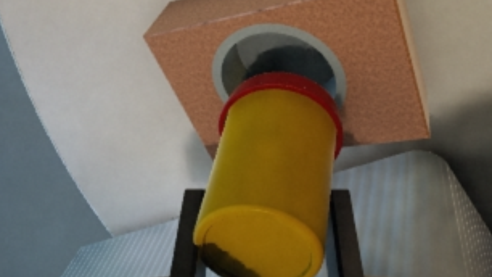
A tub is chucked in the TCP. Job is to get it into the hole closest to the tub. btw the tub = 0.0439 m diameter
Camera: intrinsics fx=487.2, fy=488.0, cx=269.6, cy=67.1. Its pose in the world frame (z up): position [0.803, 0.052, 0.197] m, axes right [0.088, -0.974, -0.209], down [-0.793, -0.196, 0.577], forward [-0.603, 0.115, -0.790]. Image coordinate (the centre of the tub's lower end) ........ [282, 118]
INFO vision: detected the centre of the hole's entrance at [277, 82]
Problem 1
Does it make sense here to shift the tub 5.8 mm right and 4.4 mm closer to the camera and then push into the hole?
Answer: Not yet. That move goes the wrong way. Swing the tub's back end 3° left and 3° farther from the camera, pivoting on its leading end. Shift the tub 5.8 mm left and 4.4 mm closer to the camera. Then push it straight in.
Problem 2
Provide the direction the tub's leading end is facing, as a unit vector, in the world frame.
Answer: [-0.04, 0.06, -1.00]
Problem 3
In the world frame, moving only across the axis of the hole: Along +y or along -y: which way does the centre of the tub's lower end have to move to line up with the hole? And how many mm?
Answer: 5.2 mm +y
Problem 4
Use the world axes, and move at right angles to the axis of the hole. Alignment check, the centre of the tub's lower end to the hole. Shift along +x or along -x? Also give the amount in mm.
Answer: 5.1 mm +x
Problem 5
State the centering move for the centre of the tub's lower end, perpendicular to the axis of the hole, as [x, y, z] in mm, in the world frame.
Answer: [5.1, 5.2, 0.0]
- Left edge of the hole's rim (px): [221, 65]
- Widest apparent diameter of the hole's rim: 117 px
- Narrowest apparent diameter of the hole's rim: 91 px
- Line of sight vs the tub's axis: 40°
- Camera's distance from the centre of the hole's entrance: 18.6 cm
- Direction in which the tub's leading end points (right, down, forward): [0.15, -0.55, 0.82]
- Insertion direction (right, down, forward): [0.21, -0.58, 0.79]
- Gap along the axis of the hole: 13.2 mm
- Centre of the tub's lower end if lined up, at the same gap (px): [270, 104]
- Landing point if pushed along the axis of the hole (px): [289, 95]
